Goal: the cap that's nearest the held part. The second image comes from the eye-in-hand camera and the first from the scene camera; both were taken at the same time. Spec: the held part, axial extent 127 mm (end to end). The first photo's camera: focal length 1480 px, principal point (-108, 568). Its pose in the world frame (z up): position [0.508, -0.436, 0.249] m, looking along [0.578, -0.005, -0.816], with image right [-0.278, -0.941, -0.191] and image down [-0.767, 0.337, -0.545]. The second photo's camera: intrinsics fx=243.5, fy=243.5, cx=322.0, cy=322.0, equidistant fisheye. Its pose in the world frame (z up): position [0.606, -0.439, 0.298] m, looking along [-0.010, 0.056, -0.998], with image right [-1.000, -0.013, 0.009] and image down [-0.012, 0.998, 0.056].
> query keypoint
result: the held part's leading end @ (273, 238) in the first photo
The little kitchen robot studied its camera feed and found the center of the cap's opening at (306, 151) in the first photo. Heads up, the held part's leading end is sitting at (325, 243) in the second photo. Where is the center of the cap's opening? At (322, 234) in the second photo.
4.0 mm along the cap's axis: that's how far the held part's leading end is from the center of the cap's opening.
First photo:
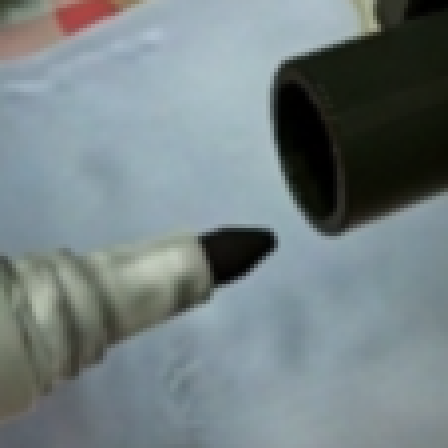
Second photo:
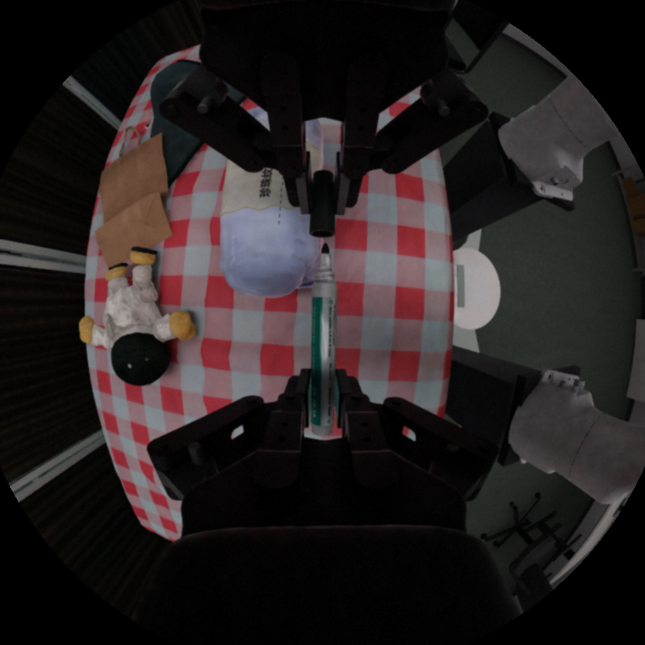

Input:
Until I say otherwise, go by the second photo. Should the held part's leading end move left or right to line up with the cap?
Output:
Left

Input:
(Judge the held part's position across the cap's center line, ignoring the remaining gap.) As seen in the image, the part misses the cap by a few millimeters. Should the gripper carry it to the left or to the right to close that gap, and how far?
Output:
To the left, 2 mm

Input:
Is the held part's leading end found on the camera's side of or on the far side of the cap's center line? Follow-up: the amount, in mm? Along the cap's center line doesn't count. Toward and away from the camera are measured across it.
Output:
Far side, 7 mm

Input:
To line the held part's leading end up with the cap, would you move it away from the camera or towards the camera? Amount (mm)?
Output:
Towards, 7 mm

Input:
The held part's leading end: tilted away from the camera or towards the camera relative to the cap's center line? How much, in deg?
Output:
Away, 1°

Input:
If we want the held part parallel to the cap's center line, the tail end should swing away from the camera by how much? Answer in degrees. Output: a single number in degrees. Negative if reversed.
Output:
+1
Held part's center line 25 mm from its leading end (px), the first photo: (24, 326)
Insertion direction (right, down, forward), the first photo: [0.94, -0.34, 0.00]
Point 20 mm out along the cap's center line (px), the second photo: (321, 265)
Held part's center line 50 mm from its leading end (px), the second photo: (324, 320)
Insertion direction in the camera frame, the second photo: [0.01, -1.00, -0.06]
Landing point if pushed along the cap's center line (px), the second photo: (325, 237)
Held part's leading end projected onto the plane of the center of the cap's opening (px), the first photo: (313, 223)
